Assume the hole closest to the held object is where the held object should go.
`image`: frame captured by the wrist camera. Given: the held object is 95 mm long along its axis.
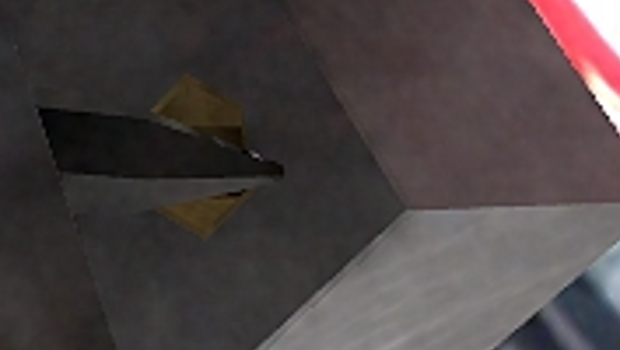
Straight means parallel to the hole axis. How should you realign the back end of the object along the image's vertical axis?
Tilt it down
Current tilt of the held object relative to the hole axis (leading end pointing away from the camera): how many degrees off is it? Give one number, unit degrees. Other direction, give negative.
-10.6
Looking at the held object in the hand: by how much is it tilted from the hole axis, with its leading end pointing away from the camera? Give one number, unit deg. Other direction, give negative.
-10.6
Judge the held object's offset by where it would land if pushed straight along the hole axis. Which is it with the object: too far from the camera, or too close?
Too close to the camera, 9.1 mm.
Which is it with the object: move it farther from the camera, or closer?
Move it farther from the camera, 9.1 mm.
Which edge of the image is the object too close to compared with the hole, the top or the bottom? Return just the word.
bottom
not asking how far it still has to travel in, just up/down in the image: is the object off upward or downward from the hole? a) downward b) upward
a
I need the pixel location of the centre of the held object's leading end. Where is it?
(281, 172)
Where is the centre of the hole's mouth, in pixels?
(195, 156)
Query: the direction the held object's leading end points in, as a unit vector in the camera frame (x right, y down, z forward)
[0.80, 0.11, 0.59]
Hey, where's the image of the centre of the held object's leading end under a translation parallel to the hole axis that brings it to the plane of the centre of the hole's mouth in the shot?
(296, 172)
